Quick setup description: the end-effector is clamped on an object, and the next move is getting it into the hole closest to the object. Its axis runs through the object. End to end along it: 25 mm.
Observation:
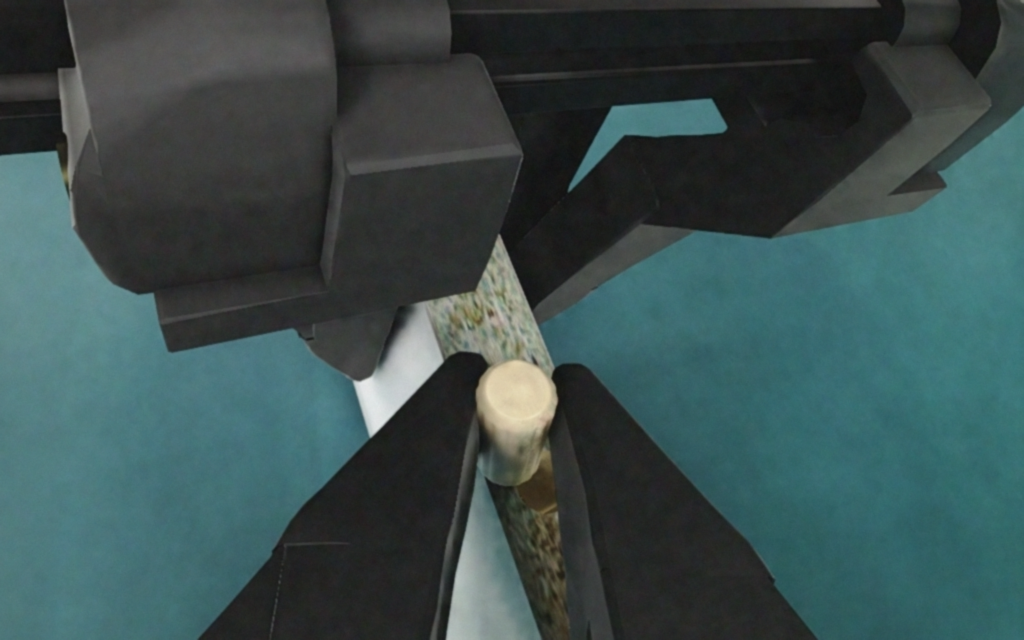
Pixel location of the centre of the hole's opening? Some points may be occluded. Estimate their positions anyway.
(545, 481)

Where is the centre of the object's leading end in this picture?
(506, 459)

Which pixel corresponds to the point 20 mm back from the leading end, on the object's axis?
(515, 405)

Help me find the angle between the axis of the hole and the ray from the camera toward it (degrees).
26 deg

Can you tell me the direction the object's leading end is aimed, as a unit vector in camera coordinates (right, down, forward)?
[-0.05, 0.44, 0.89]

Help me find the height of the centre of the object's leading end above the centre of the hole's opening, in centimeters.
0.38 cm

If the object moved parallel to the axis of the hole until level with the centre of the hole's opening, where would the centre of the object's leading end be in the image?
(497, 467)

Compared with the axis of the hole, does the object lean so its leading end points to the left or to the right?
right

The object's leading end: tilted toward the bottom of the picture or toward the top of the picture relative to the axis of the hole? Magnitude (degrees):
up, 2 deg

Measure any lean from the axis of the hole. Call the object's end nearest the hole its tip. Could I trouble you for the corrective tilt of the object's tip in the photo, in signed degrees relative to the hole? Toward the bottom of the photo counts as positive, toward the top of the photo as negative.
+2°

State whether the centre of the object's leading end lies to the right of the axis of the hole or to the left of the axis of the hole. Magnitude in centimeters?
left, 0.66 cm

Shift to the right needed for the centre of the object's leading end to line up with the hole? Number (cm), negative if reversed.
0.66

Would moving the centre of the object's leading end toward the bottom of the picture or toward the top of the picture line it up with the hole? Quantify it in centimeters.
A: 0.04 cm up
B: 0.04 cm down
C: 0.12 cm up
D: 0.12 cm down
D

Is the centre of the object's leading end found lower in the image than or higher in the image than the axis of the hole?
higher
